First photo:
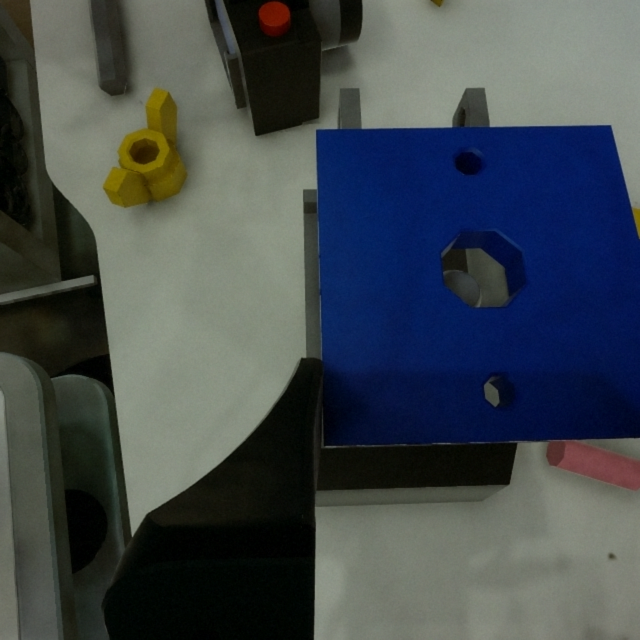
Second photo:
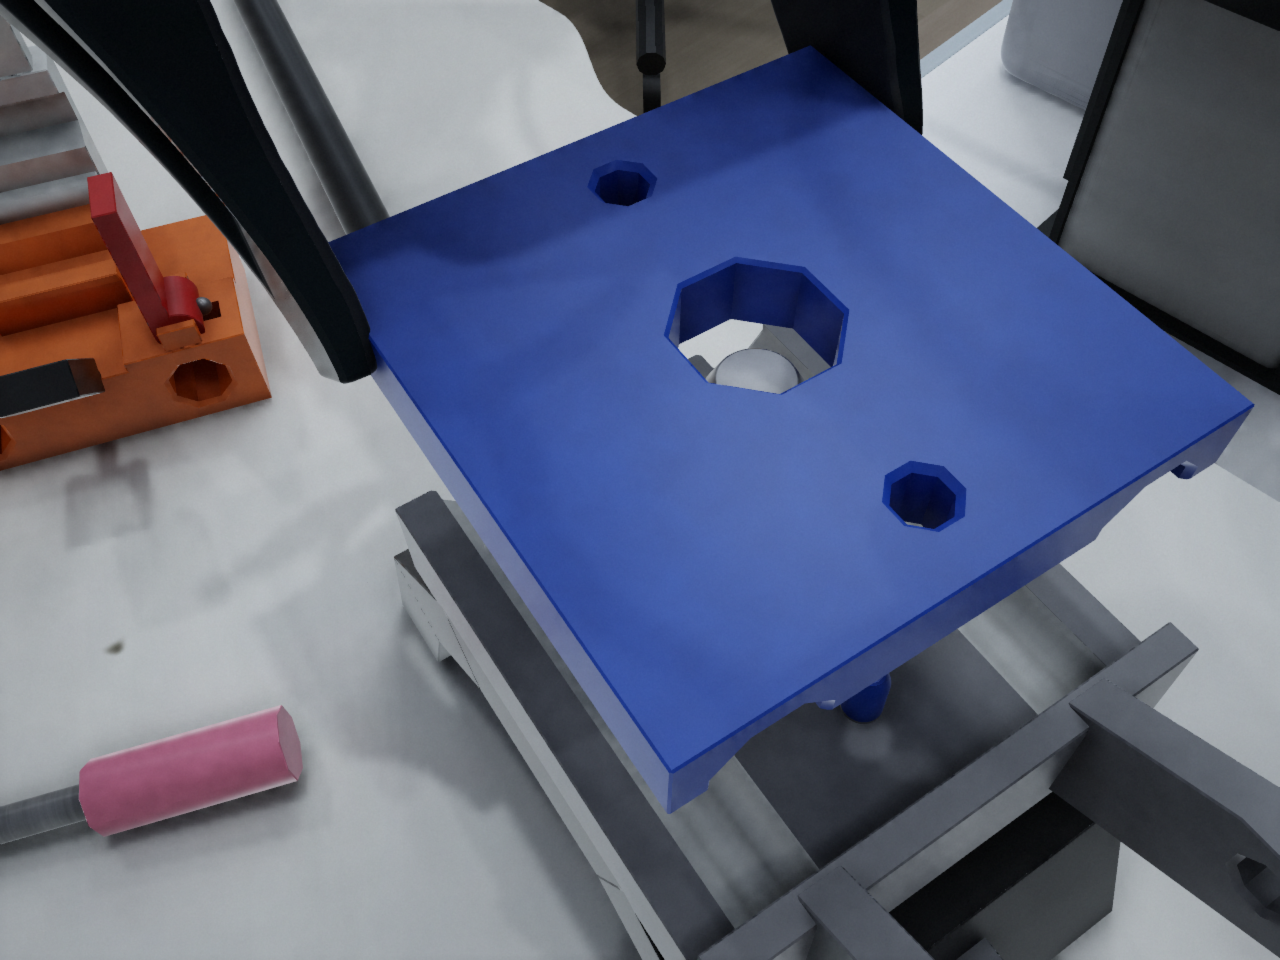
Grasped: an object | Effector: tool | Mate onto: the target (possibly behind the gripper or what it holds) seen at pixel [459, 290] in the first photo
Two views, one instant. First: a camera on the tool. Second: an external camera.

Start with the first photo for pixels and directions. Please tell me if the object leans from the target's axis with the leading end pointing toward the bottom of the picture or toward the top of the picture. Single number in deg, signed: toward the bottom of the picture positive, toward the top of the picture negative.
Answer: 1

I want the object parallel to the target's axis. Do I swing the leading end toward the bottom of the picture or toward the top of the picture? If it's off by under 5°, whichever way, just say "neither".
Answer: neither

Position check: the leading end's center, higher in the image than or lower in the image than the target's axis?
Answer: Higher

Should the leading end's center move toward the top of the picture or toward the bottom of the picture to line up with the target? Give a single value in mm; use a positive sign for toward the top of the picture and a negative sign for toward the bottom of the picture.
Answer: -1

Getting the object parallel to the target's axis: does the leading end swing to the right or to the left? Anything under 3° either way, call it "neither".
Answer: neither
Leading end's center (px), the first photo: (469, 283)
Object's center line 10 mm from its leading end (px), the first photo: (481, 270)
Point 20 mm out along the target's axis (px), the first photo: (485, 264)
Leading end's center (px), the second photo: (749, 383)
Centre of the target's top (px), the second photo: (757, 378)
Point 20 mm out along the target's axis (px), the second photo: (766, 275)
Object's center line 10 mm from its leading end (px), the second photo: (755, 334)
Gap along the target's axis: 2 mm
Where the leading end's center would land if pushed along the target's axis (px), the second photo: (749, 391)
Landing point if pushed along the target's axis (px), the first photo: (467, 285)

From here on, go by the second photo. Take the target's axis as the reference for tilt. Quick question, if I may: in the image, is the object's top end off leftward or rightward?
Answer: It is off 2° rightward.

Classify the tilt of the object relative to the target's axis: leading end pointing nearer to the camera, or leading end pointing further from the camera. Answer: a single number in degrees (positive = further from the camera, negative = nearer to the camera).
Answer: 1
